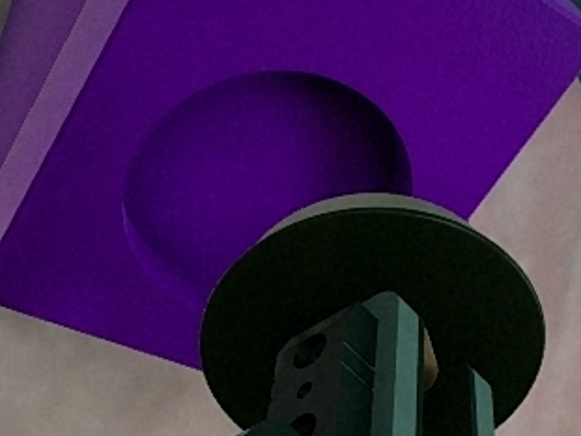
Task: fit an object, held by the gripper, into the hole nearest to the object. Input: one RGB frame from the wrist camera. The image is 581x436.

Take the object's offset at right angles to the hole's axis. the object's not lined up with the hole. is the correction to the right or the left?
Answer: to the left

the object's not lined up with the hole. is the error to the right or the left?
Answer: to the right

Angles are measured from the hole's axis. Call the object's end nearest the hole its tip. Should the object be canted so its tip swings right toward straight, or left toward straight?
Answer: Left

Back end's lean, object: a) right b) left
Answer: b
